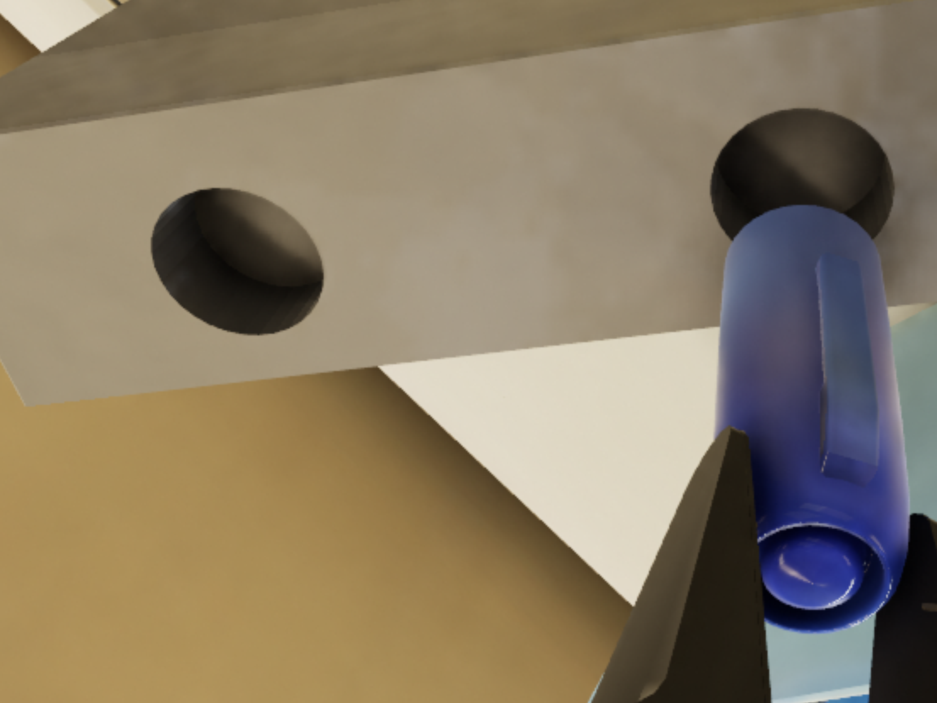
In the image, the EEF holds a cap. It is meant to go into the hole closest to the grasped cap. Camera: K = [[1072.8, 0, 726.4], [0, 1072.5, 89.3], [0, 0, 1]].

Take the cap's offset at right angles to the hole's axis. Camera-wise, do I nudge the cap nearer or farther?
nearer

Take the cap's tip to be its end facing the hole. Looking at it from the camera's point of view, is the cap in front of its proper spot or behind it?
behind

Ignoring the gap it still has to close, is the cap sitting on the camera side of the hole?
No
